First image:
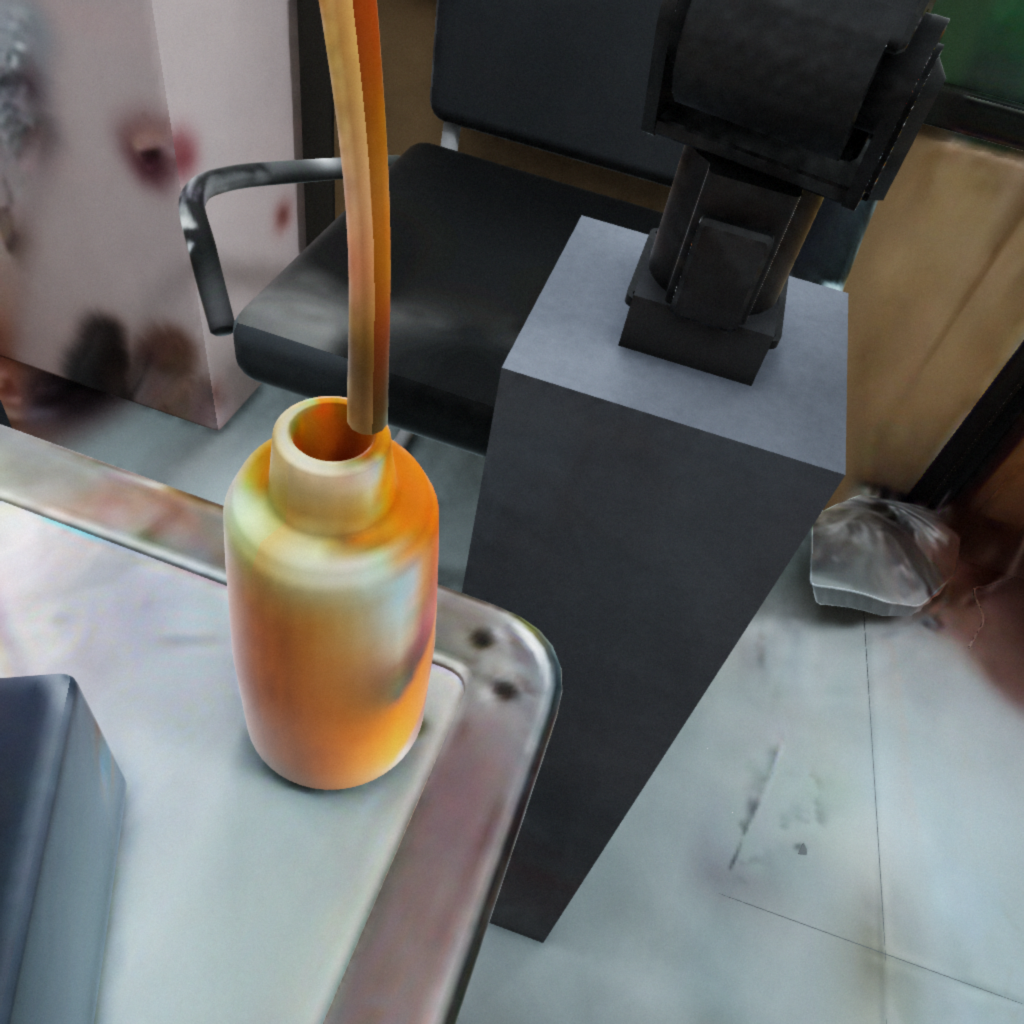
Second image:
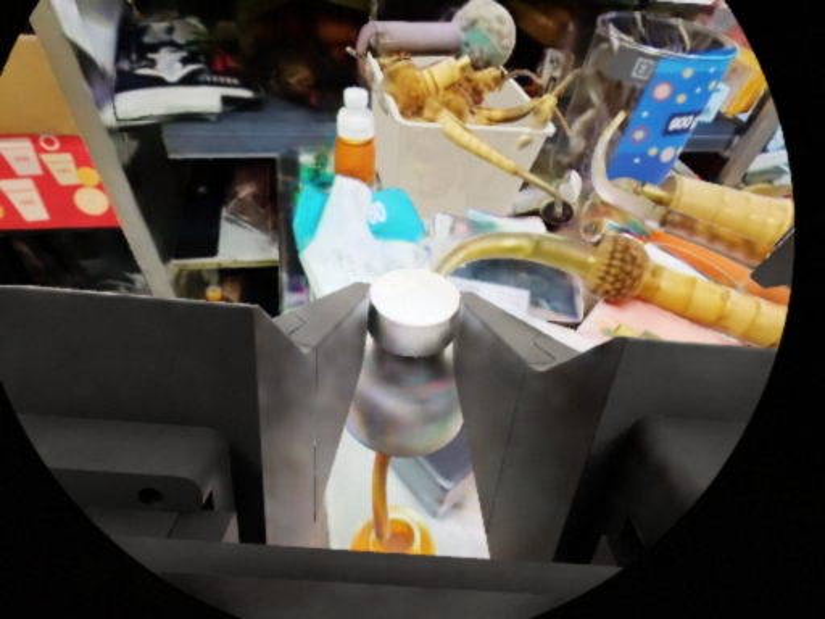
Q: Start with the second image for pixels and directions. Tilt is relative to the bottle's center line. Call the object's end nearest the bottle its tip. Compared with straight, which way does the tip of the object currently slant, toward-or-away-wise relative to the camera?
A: Toward the camera
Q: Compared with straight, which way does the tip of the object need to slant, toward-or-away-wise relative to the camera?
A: Away from the camera
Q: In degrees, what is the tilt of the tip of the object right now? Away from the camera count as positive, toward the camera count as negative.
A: -6.8°
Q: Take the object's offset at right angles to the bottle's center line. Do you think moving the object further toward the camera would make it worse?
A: Yes
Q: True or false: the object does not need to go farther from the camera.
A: False
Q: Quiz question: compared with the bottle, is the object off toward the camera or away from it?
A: Toward it
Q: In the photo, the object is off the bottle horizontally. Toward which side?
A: The left side
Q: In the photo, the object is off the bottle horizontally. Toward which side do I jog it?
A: The right side
